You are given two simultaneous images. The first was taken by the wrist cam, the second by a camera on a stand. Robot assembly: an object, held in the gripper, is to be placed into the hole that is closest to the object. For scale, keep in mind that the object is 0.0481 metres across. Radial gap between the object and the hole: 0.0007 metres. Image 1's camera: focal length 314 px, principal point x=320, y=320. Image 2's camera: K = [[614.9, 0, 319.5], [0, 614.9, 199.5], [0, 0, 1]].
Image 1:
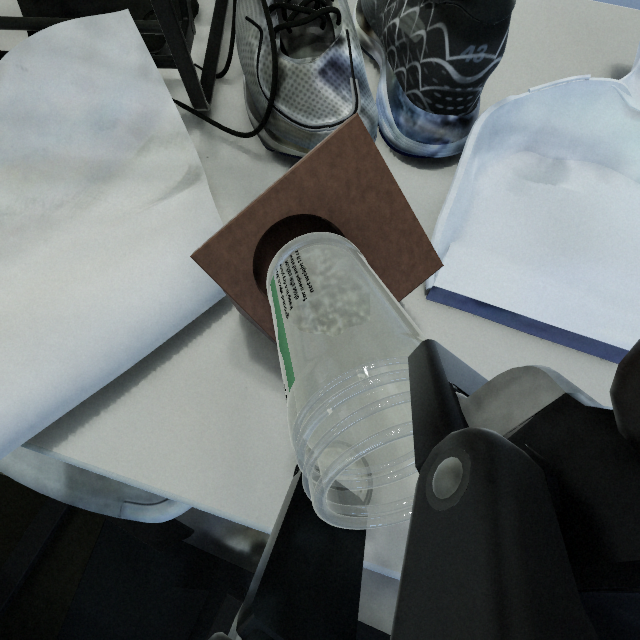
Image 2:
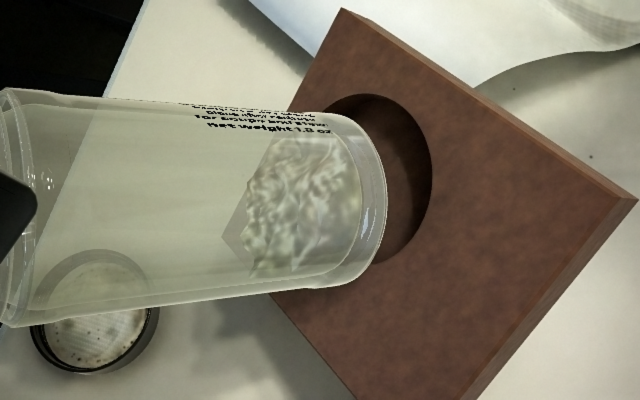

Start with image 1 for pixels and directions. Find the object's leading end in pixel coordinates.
x=316, y=279

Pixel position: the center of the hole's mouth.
x=304, y=267

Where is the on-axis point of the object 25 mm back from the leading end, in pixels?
x=328, y=307

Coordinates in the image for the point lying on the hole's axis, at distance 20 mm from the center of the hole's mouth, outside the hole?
x=313, y=276

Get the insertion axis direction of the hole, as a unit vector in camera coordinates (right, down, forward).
[-0.23, -0.35, 0.91]

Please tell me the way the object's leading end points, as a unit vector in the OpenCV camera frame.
[-0.21, -0.57, 0.80]

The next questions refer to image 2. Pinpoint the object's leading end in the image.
x=332, y=199

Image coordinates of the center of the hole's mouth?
x=356, y=179

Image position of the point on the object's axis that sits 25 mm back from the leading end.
x=256, y=201

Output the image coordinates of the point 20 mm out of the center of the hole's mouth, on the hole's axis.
x=310, y=175

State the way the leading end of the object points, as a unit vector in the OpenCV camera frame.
[0.81, -0.02, 0.59]

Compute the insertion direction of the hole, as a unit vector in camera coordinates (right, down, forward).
[0.64, 0.03, 0.76]

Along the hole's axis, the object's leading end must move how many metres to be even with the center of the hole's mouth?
0.0063 m

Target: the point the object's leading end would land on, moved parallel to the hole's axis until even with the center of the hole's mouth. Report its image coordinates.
x=346, y=200

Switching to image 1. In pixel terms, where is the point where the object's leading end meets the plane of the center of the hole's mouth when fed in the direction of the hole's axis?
x=313, y=276

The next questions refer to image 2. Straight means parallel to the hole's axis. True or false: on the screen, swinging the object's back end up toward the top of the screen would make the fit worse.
False

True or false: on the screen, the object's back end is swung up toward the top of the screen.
False

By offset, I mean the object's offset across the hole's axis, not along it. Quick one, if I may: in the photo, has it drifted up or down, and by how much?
Down, 6.1 mm

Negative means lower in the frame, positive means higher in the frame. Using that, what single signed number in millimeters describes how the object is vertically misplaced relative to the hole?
-6.1 mm

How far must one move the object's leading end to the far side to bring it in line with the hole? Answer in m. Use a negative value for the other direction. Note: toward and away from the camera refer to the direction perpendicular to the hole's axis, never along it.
-0.0031

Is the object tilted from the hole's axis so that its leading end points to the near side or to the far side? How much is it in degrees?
13° to the near side

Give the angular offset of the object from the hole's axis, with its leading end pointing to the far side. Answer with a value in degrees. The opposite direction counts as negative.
-13

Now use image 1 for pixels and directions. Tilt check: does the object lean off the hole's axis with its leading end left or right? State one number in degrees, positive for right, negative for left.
1

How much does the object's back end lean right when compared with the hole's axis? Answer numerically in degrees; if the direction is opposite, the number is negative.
-1
